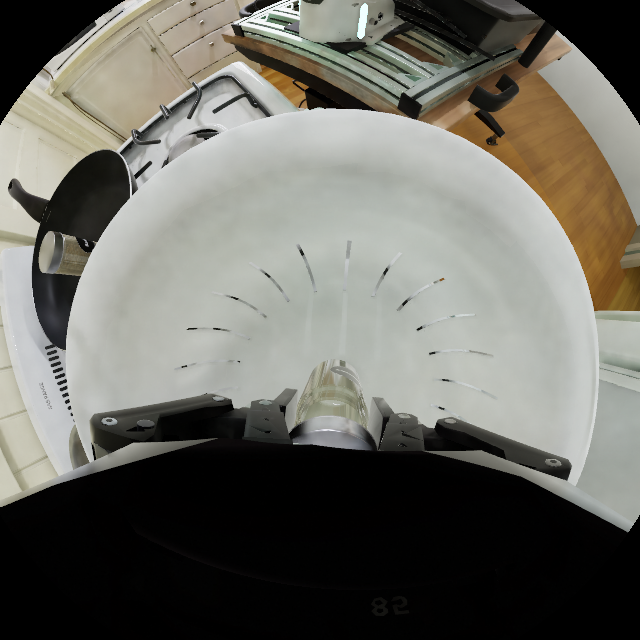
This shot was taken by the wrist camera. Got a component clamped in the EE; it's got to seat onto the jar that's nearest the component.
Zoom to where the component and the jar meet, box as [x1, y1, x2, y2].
[230, 330, 410, 510]
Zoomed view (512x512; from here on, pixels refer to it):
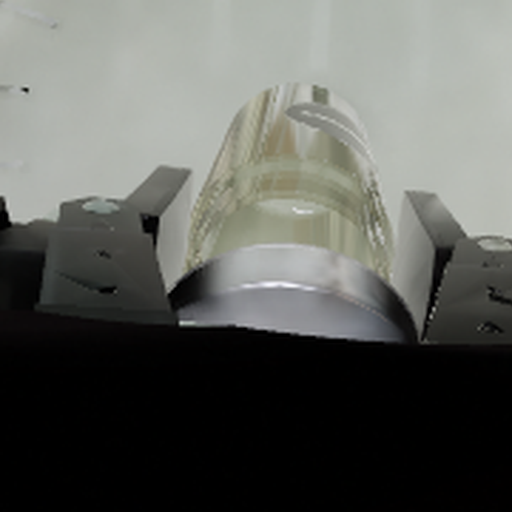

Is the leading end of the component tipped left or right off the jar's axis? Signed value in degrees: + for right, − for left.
-1

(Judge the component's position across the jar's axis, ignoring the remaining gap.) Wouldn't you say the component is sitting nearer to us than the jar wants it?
No

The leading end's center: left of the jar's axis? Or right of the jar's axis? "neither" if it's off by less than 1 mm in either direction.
neither

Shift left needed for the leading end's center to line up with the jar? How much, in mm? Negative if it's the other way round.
1

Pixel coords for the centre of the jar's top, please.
x=286, y=286

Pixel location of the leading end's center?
x=282, y=361

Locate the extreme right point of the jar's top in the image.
x=391, y=292

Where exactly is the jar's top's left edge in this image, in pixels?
x=181, y=276

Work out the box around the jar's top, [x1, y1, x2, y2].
[181, 190, 391, 371]

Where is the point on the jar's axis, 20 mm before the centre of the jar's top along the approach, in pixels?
x=281, y=341

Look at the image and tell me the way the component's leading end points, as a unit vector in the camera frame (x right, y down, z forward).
[0.06, -0.06, 1.00]

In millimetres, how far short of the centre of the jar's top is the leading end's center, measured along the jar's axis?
19 mm

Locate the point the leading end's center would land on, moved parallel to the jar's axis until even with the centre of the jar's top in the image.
x=287, y=307
